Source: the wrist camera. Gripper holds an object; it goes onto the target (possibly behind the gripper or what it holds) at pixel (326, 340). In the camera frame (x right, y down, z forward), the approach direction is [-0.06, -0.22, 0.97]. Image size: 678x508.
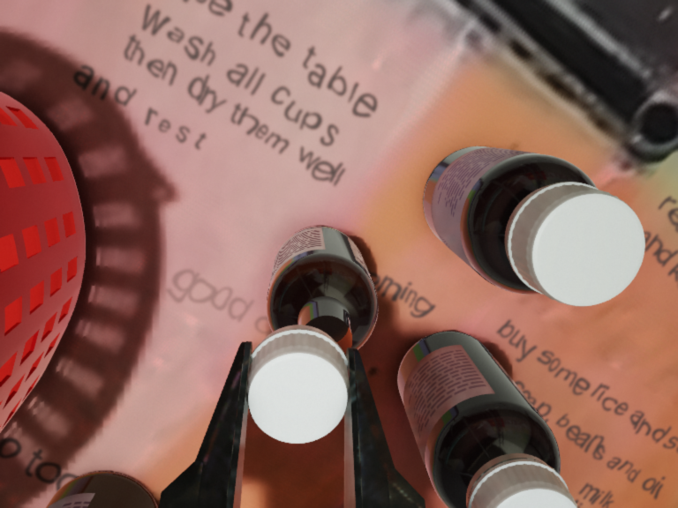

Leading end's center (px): (298, 367)
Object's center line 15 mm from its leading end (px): (298, 398)
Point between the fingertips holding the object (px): (299, 346)
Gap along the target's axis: 2.5 cm
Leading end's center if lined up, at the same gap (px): (330, 380)
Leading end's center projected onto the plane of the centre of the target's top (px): (299, 329)
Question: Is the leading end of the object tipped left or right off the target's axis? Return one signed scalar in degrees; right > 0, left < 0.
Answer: 0
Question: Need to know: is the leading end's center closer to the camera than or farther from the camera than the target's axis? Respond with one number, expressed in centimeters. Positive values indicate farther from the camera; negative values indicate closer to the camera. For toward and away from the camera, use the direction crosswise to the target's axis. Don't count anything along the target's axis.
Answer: -0.3
